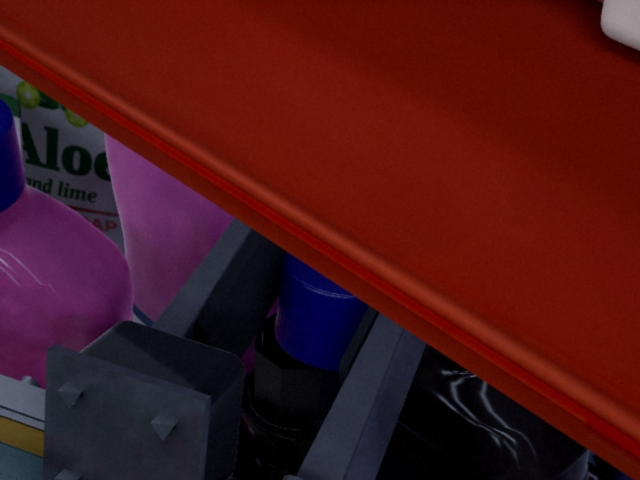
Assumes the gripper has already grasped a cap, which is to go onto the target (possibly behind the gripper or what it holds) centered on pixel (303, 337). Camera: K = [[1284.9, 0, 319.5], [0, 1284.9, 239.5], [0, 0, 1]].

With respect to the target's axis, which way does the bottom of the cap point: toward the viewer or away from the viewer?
Toward

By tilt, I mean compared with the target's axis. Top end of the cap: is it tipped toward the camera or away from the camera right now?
away

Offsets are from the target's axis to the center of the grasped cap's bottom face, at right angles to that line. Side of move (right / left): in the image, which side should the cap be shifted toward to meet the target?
Left

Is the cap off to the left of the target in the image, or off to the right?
It's off to the right.

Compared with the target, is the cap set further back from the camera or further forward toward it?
Further forward

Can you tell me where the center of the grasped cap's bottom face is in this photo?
x=337, y=334

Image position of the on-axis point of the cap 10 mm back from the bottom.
x=341, y=297

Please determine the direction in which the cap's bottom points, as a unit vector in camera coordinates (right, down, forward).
[-0.08, 0.86, 0.50]

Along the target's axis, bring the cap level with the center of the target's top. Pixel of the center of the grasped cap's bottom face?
x=337, y=348

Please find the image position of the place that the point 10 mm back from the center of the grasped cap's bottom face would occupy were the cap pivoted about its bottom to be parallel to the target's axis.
x=339, y=300

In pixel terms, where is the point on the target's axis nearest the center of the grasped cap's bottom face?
x=303, y=323
